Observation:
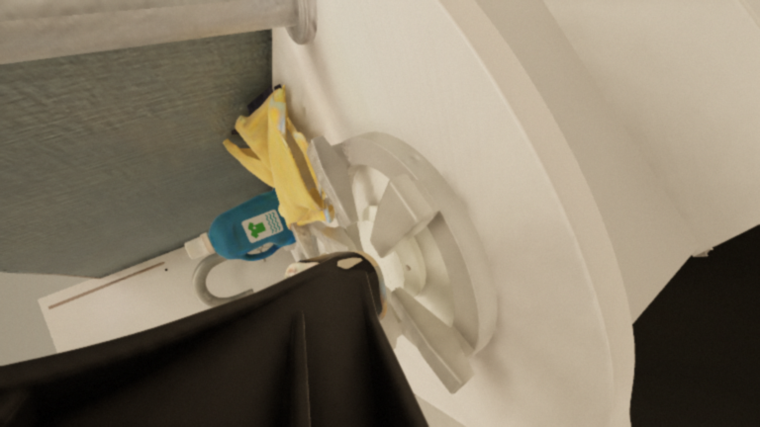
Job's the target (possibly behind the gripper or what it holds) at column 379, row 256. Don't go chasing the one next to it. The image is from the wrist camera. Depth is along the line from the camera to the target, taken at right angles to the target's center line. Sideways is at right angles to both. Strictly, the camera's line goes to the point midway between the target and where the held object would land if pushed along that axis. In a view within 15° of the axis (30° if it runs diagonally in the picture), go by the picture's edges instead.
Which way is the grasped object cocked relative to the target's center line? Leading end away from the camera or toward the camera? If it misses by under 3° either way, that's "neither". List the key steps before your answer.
If it were straight, the grasped object would be seen about 75° from end-on
It's seen about 47° from end-on
Its rear end leans 75 - 47 = 28° toward the camera, so its leading end points away from the camera
Answer: Away
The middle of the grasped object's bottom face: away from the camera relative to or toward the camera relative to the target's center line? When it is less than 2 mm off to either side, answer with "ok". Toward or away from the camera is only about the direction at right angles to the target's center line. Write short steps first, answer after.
Leading end at [359, 285], target at [379, 256]
Gap along the axis ≈ 25.2 mm
Pushed straight on, it lands at [406, 258]
Its miss has a component of 22.8 px toward the camera
Scale that way ≈ 0.78 px/mm
Offset = 22.8 / 0.78 = 29.2 mm
Answer: Toward
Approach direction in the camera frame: [0.82, -0.38, 0.42]
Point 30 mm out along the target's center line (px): [330, 282]
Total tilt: 28°
